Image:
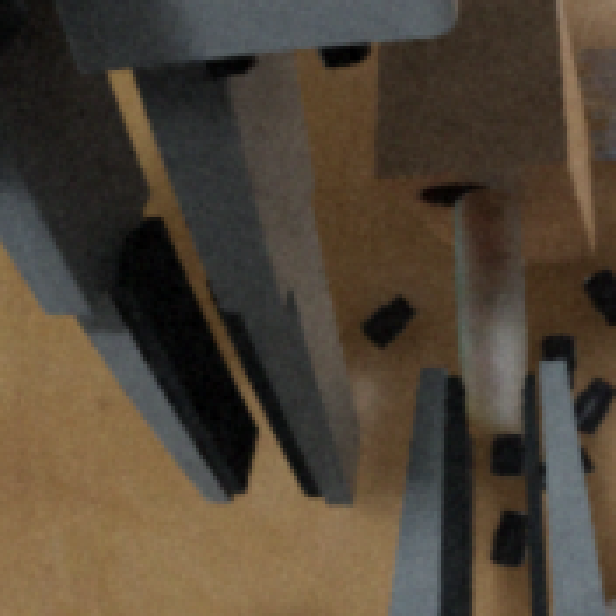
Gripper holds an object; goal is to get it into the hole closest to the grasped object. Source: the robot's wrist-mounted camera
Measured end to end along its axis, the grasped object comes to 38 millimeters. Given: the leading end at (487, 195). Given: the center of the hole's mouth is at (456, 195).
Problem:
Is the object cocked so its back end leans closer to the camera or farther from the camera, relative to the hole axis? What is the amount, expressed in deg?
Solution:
farther, 1°

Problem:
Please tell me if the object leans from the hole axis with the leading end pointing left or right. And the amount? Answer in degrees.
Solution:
0°

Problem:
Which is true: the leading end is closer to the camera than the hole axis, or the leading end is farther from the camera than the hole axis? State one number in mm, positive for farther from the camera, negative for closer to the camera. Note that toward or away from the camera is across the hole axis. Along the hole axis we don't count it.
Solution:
-2.8

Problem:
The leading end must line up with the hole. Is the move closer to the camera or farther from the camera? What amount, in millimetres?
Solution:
farther, 2.8 mm

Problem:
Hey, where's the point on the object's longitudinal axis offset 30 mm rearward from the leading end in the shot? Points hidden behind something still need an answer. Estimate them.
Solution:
(494, 382)

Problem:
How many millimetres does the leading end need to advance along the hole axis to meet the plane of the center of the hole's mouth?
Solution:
1.0 mm

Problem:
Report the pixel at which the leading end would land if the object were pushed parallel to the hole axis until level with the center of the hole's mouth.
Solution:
(486, 189)

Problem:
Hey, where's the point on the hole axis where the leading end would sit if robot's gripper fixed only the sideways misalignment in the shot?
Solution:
(456, 201)
